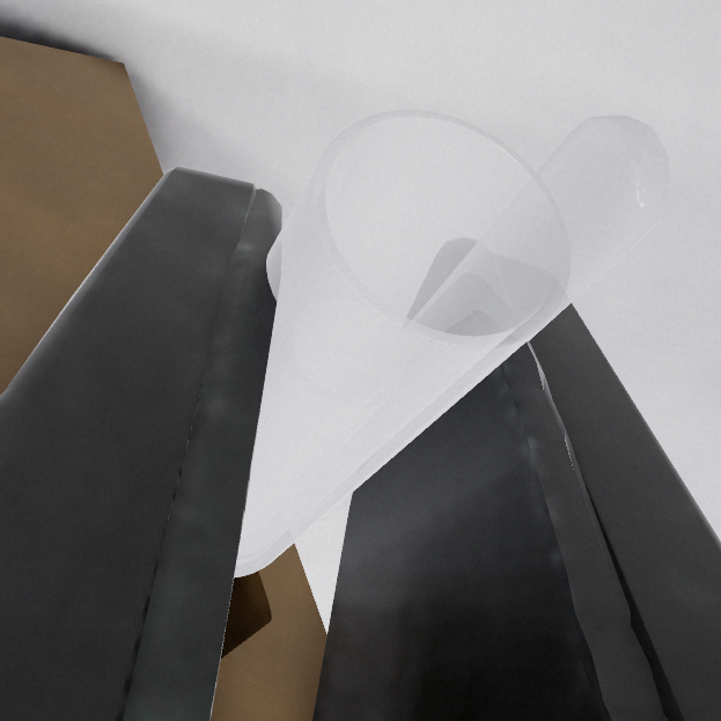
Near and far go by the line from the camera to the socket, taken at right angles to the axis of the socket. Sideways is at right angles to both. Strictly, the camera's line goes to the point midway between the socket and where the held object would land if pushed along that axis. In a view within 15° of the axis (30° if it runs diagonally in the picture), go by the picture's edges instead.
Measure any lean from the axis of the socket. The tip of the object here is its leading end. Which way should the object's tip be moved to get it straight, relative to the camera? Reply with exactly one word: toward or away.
toward

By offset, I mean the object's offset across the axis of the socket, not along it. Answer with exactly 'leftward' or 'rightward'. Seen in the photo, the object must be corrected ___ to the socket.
rightward

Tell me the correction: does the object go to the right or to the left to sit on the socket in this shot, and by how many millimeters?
To the right, 1.6 millimeters
